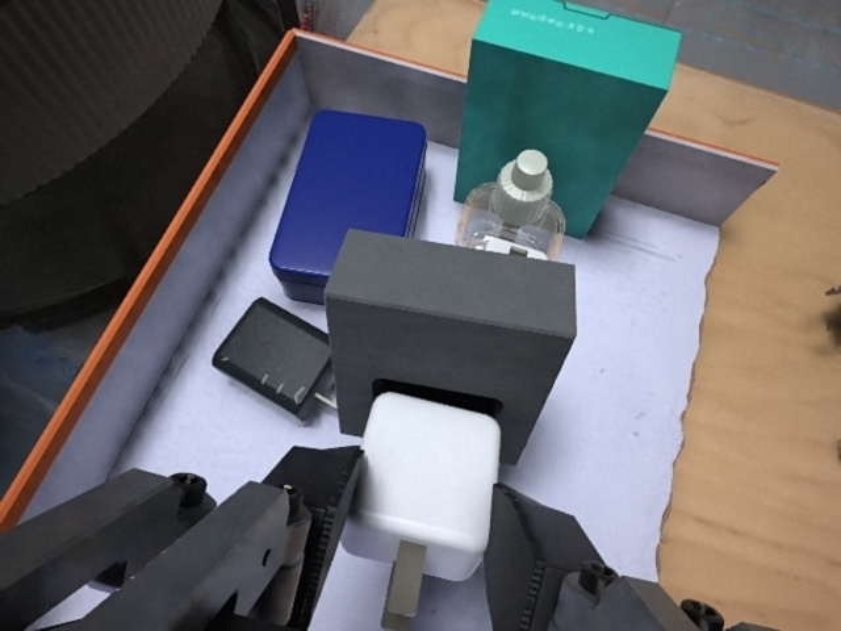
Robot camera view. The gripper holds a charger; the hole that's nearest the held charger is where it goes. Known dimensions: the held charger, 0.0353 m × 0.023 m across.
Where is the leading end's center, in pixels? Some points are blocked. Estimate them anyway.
[433, 422]
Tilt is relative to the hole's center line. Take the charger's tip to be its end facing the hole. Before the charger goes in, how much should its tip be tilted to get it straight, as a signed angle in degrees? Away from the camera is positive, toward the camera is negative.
-6.2°
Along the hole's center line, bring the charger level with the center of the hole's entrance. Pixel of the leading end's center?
[435, 411]
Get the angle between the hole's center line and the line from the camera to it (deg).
59.8°
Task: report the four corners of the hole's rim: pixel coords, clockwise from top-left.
[372, 376], [505, 400], [491, 442], [372, 420]
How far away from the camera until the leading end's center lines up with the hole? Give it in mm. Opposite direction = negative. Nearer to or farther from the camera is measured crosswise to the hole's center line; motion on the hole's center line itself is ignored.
0
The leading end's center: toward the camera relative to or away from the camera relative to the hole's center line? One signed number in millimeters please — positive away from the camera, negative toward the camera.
0
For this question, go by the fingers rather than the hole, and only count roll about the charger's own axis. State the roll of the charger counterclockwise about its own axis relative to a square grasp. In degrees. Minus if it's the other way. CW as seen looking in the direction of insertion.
+0.4
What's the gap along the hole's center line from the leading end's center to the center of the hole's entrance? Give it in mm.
4 mm
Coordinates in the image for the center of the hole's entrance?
[434, 411]
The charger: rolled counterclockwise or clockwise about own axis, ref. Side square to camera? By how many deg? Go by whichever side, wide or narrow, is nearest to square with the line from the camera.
Clockwise, 4.2°
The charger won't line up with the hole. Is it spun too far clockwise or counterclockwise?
It's spun 4.9° too far clockwise.
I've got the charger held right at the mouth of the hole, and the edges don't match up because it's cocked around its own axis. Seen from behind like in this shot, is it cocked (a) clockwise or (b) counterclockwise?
a
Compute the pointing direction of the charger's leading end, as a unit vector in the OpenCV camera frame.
[0.17, -0.67, 0.72]
